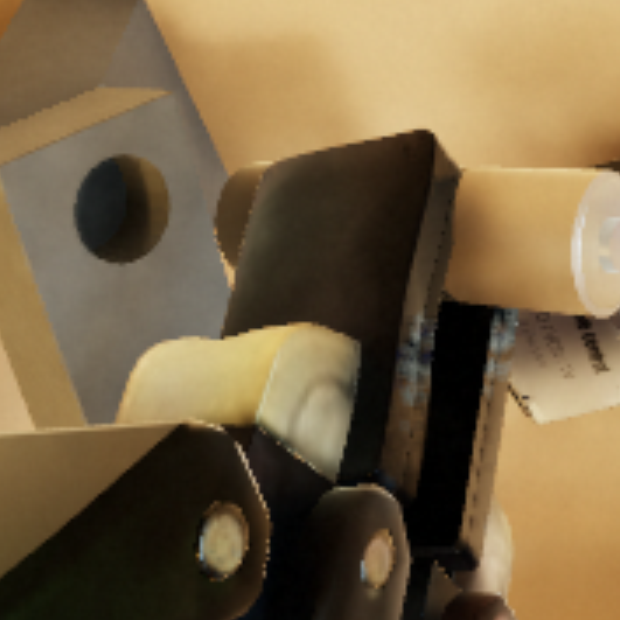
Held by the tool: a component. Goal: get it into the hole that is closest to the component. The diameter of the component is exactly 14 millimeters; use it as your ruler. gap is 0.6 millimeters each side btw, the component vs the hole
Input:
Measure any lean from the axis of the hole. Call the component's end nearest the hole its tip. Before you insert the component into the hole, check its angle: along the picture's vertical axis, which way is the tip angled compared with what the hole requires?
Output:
Down

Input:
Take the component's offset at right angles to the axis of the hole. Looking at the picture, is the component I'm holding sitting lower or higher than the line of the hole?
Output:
higher

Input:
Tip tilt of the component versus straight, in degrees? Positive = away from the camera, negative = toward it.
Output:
-8°

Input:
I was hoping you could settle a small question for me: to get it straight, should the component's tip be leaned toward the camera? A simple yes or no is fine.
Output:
No

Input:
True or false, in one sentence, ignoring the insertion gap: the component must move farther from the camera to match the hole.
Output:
False, it must not move farther from the camera.

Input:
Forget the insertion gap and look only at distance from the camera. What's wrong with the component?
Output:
Too far from the camera.
